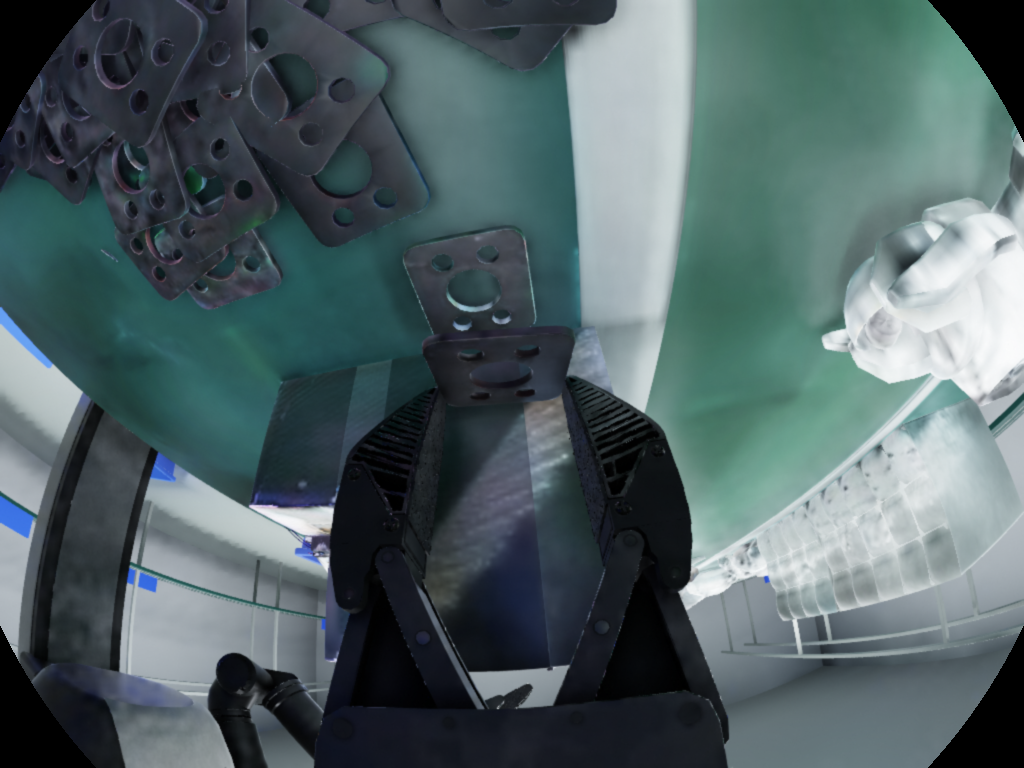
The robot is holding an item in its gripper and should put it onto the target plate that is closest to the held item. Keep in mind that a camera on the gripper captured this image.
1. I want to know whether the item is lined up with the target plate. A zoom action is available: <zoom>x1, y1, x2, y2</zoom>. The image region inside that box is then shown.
<zoom>320, 150, 620, 450</zoom>
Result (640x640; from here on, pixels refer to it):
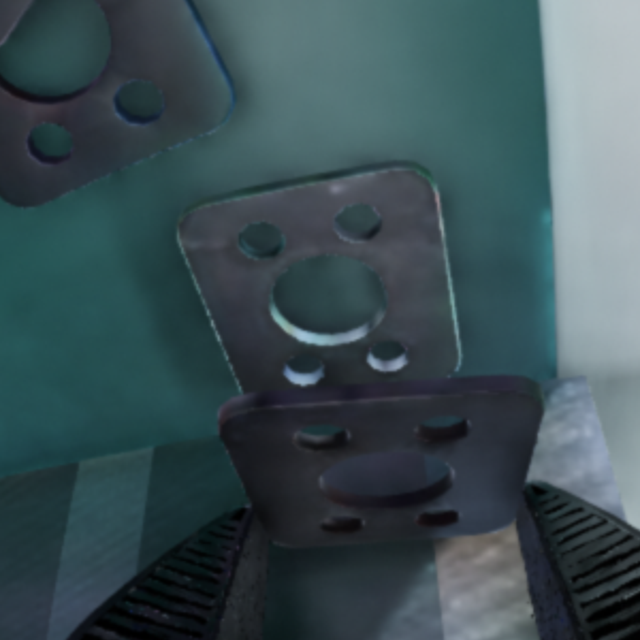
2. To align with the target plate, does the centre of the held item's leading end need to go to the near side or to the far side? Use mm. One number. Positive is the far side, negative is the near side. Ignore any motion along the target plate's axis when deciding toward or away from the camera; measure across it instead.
-5
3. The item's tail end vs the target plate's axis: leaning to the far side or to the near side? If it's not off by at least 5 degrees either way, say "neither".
Far side
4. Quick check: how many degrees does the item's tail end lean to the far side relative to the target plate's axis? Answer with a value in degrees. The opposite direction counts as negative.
13
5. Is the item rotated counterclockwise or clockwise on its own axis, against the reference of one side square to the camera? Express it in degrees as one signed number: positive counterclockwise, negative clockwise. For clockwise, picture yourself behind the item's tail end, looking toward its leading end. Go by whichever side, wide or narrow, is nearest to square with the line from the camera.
0
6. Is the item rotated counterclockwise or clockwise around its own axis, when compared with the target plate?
Clockwise
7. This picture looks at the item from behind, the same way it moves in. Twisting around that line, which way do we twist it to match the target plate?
Counterclockwise.
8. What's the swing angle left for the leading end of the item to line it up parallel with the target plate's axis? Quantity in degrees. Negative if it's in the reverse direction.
0
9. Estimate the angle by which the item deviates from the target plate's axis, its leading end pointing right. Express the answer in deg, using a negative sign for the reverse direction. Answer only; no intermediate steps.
0
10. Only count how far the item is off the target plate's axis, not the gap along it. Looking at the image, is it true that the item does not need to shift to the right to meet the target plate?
Yes
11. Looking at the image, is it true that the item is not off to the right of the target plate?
No
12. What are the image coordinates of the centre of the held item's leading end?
(385, 468)
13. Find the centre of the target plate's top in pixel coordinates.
(328, 302)
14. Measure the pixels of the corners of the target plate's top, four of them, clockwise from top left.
(163, 213), (435, 160), (466, 380), (248, 414)
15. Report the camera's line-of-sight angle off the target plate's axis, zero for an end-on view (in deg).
40
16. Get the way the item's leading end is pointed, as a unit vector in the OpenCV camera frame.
[-0.07, -0.91, 0.40]
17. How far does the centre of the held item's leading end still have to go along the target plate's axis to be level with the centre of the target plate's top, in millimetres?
41 mm
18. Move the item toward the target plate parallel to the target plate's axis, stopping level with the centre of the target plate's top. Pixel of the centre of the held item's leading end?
(375, 318)
